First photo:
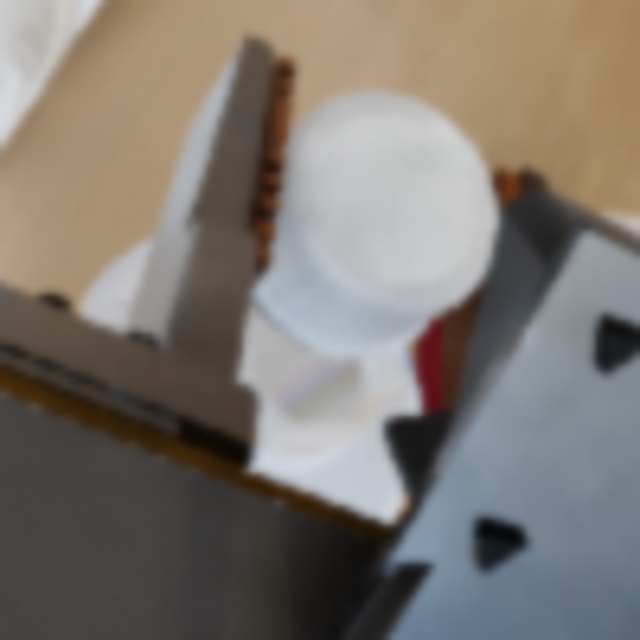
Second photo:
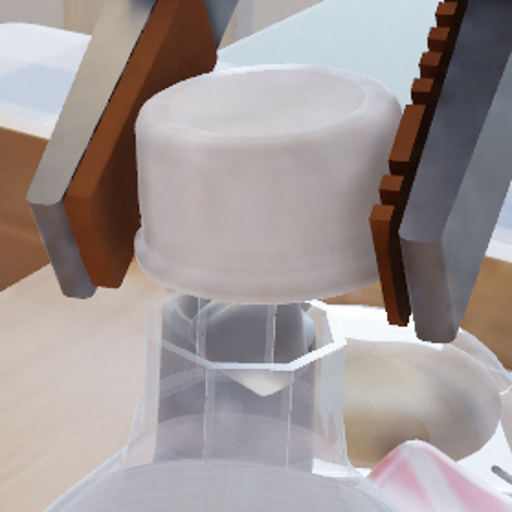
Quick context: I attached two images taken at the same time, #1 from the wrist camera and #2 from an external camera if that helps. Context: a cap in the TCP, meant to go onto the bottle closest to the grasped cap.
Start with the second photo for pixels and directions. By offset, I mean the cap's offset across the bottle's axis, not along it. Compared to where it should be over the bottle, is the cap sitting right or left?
right
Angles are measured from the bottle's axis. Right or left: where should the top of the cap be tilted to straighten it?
right
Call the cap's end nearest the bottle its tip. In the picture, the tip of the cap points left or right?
right
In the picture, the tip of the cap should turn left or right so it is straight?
left
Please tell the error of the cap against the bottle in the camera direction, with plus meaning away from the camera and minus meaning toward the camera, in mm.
-10 mm
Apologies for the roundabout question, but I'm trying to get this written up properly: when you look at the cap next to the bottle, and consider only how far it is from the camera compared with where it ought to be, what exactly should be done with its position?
Move it farther from the camera
